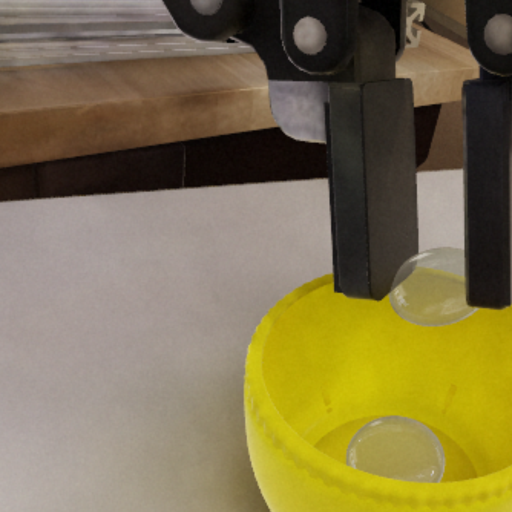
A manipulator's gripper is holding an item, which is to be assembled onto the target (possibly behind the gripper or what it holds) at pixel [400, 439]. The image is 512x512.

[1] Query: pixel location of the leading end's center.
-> (441, 296)
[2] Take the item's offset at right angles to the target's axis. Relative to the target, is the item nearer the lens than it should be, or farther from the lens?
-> Farther
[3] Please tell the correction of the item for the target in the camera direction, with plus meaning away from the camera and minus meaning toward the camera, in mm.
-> -3 mm
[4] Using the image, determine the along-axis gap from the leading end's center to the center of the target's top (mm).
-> 33 mm
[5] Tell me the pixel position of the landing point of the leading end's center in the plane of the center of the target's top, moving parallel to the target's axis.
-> (413, 430)
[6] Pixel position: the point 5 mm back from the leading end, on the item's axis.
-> (438, 274)
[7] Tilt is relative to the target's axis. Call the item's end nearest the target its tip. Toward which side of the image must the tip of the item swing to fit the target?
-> Left
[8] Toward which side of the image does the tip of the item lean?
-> Right
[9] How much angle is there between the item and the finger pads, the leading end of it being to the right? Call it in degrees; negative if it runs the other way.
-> 0
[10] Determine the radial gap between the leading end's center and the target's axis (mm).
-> 4 mm
